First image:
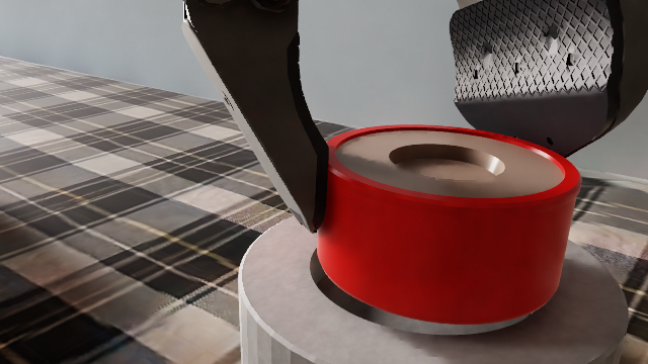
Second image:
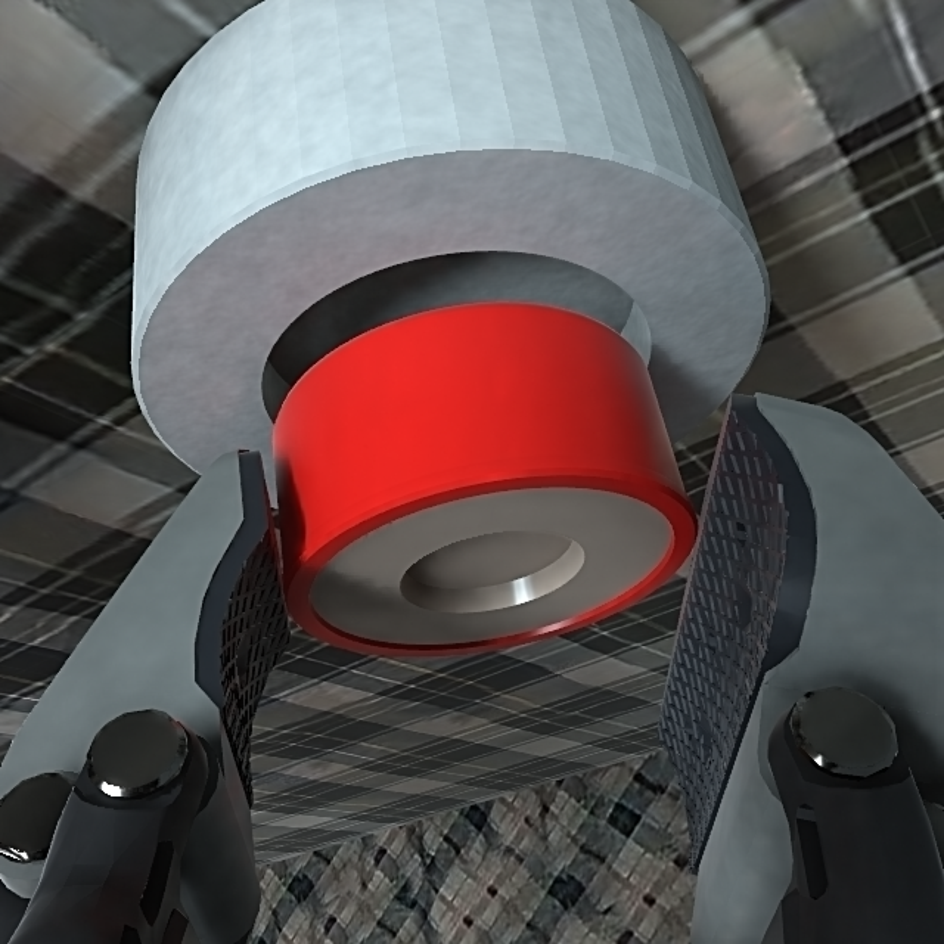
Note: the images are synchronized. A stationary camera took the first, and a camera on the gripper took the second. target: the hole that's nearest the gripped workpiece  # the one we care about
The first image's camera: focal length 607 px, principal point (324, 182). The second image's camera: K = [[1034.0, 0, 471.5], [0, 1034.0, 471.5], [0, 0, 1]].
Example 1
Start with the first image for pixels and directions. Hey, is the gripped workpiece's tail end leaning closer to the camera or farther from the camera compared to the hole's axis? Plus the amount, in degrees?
1 degree farther
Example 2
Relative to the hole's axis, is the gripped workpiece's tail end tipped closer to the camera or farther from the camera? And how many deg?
1 degree farther
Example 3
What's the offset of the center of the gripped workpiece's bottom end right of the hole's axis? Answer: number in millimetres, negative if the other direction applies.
+1.9
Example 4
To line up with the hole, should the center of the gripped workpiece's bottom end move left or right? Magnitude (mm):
1.9 mm left
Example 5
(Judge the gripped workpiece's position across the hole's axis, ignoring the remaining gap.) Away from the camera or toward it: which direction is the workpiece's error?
Toward the camera.
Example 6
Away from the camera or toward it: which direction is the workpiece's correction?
Away from the camera.
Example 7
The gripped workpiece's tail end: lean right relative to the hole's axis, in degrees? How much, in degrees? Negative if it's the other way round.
+1
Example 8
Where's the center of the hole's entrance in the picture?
(425, 266)
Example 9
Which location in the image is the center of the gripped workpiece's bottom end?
(434, 262)
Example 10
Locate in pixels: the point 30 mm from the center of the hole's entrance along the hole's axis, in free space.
(435, 141)
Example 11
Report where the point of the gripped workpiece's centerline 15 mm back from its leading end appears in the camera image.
(441, 199)
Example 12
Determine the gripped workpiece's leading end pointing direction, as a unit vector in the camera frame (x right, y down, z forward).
[-0.04, 0.94, 0.34]
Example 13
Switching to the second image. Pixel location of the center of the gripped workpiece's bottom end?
(462, 418)
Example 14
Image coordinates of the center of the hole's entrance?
(459, 383)
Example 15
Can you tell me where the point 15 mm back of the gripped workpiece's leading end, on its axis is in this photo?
(480, 513)
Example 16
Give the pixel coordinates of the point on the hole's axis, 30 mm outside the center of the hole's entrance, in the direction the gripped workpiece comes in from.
(491, 585)
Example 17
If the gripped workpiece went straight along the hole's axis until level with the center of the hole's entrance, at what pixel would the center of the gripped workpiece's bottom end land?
(459, 399)
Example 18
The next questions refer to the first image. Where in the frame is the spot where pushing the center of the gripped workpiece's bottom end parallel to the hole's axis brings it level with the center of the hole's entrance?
(432, 274)
